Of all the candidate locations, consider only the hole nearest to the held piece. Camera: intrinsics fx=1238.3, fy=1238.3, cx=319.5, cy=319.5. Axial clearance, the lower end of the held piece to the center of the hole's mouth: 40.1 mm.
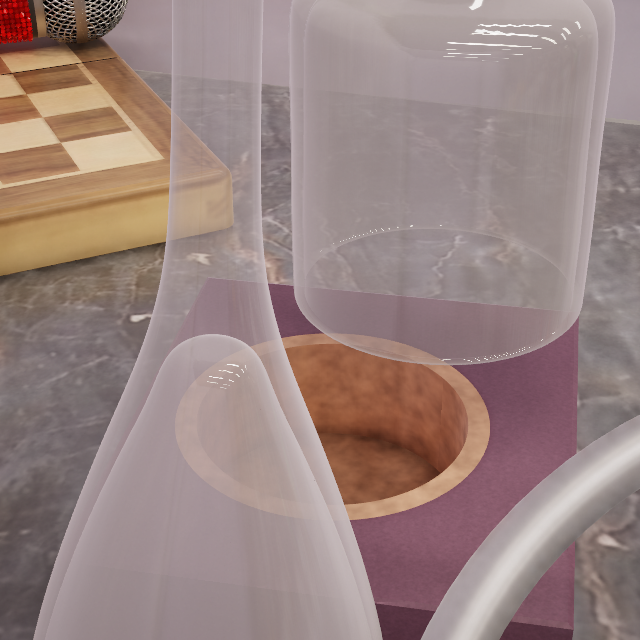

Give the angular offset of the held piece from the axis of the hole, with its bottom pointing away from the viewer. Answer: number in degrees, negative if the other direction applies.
-1
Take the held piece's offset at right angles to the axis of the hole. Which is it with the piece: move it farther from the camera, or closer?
Move it farther from the camera, 2.5 mm.
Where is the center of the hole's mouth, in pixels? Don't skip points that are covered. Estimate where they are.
(332, 416)
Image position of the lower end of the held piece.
(437, 289)
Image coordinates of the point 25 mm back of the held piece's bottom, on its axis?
(441, 193)
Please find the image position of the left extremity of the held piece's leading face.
(294, 286)
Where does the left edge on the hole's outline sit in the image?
(197, 411)
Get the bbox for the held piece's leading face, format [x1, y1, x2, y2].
[294, 226, 581, 366]
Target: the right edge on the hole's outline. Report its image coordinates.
(468, 421)
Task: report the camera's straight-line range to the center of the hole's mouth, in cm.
31.9 cm
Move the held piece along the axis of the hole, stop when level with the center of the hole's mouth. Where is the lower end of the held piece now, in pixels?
(429, 426)
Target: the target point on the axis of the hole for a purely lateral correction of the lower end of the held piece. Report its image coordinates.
(333, 281)
